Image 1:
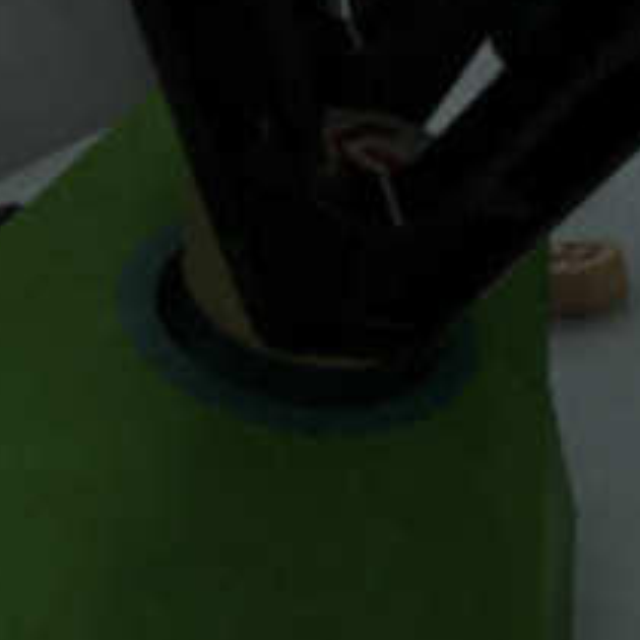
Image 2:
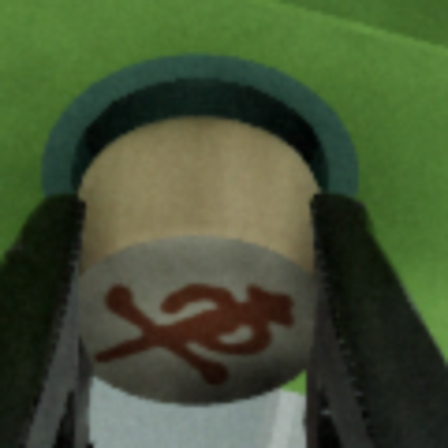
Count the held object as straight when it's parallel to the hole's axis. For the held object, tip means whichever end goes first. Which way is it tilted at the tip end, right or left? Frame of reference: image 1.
right
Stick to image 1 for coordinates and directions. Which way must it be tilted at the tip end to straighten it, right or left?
left
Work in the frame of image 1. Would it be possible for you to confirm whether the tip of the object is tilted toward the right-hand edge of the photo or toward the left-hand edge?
It is tilted toward the right-hand edge.
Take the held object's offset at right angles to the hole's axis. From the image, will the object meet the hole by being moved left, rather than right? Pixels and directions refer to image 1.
Yes
